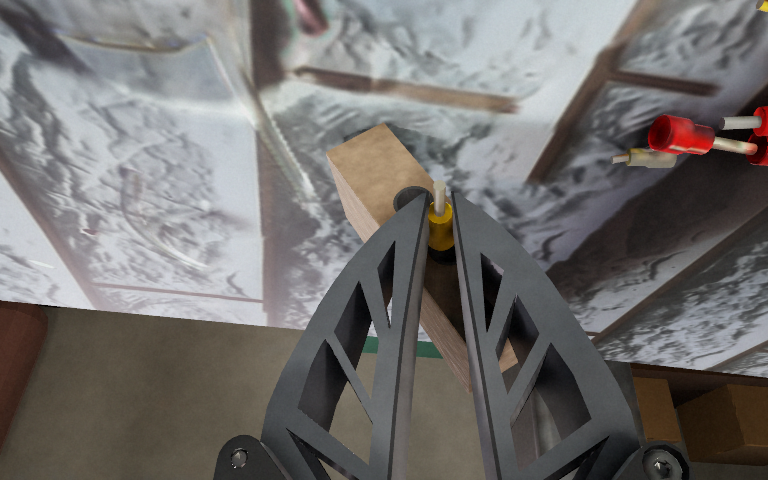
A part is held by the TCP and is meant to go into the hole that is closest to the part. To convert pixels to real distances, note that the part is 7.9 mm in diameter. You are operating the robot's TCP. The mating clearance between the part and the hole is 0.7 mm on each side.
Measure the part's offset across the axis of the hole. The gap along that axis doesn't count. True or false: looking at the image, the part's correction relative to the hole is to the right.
True
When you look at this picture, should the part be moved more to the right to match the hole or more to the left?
right
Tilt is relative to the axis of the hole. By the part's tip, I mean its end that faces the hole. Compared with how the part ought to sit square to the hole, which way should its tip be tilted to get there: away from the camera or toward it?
Toward it
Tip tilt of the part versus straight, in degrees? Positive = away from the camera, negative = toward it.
+9°
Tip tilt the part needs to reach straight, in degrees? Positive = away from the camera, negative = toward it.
-9°
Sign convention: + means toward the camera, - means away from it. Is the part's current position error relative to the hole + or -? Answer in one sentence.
The error is -.
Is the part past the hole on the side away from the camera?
Yes
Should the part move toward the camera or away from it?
toward
